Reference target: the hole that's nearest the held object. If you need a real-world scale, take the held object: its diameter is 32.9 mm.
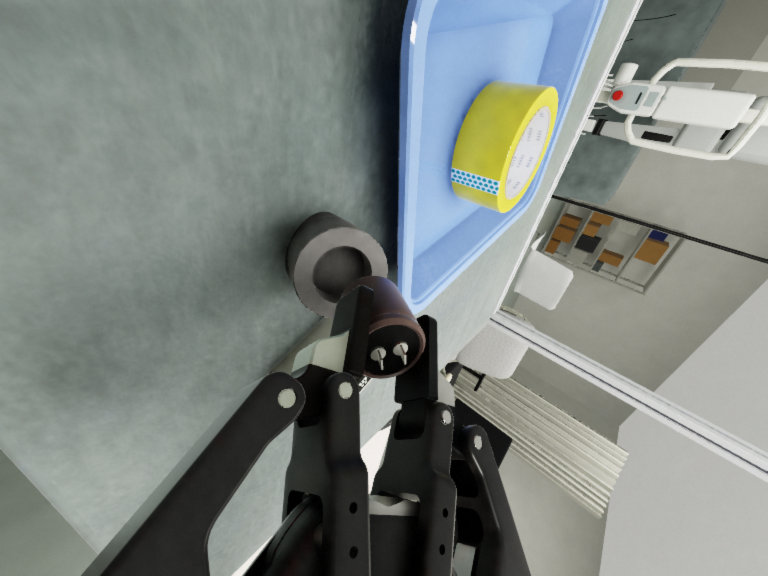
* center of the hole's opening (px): [343, 275]
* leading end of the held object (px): [369, 302]
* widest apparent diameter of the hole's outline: 61 px
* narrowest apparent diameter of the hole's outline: 56 px
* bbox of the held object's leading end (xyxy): [338, 274, 399, 327]
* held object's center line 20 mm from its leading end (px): [378, 325]
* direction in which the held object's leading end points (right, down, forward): [-0.25, -0.49, 0.83]
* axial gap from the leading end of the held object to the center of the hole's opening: 21.3 mm
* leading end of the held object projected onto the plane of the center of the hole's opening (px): [358, 287]
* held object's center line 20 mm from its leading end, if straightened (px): [383, 319]
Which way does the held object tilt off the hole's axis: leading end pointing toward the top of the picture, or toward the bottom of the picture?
up
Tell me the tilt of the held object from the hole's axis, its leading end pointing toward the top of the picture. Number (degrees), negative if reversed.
7.7
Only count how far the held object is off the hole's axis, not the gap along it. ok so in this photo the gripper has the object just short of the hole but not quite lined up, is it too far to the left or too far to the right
too far to the right
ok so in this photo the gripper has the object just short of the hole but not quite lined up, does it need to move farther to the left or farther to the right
farther to the left
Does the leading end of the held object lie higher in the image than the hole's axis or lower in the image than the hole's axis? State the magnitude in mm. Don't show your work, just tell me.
8.7 mm lower
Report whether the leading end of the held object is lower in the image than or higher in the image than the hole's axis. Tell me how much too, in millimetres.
8.7 mm lower
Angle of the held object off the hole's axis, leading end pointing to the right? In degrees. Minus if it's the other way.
6.5
